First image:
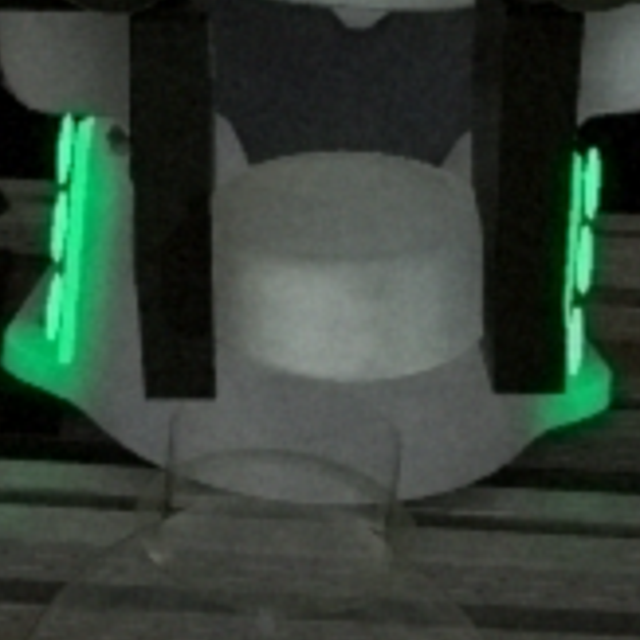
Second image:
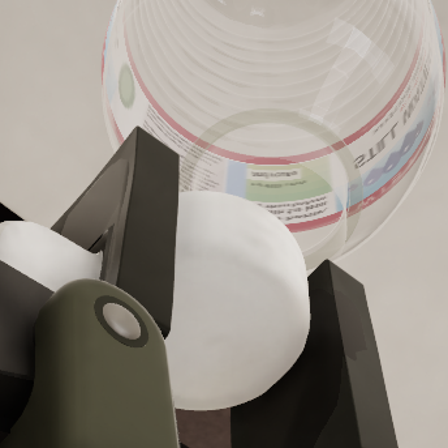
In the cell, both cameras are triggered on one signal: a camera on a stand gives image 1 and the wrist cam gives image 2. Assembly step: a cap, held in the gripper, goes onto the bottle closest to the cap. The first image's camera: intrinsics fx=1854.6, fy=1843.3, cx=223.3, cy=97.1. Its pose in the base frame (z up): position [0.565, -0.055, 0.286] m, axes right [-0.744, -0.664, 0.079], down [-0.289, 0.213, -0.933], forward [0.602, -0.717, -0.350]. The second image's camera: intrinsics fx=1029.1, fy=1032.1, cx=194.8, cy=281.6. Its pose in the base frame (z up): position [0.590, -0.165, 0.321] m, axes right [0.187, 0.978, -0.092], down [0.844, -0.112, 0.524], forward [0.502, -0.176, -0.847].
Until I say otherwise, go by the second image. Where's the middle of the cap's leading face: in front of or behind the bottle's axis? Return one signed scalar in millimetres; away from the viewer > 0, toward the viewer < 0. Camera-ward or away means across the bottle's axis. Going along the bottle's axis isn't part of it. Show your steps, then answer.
The second image: leading end at (200, 281), bottle at (266, 230)
The first image: leading end at (344, 309), bottle at (285, 433)
Let g be the gap along the axis, d the offset away from the second image's camera, and s the offset to the right in the second image
s ≈ -8.2 mm
In the second image it looks 7.4 mm out along the axis: 0.48 g + 0.87 d + 0.05 s = 7.4
In the first image it looks 12.5 mm out along the axis: 0.86 g + 0.4 d - 0.31 s = 12.5
Solving: g = 10.0 mm, d = 3.5 mm
Answer: 3.5
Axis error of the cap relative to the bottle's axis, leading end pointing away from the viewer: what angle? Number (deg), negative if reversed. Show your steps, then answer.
If it were straight, the cap would be seen about 32° from end-on
It's seen about 34° from end-on
Its rear end leans 34 - 32 = 2° away from the viewer, so its leading end points toward the viewer
Answer: -2
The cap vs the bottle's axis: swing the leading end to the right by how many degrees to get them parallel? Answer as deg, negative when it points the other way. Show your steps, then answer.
Leading end at (200, 281)
10 mm back along its center line: (200, 325)
If it were straight, that would be at (193, 322)
The difference has a component of 7.2 px to the right
At about 7.9 px/mm, that's 7.2 / 7.9 = 0.9 mm
Its rear end leans asin(0.9 / 10) = 5° that way, so its leading end points to the left
Answer: 5
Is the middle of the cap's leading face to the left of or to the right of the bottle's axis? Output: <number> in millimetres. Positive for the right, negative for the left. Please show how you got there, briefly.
Leading end at (200, 281), bottle at (266, 230)
Gap along the axis ≈ 10.0 mm
Pushed straight on, it lands at (206, 244)
Its miss has a component of 58.1 px to the left
Scale that way ≈ 7.06 px/mm
Offset = 58.1 / 7.06 = 8.2 mm
Answer: -8.2
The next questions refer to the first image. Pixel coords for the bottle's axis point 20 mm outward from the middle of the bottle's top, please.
(305, 245)
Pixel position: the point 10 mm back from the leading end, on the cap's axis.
(345, 217)
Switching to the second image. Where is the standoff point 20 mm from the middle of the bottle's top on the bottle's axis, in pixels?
(261, 308)
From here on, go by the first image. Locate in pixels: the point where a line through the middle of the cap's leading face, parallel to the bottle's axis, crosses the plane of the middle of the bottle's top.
(334, 398)
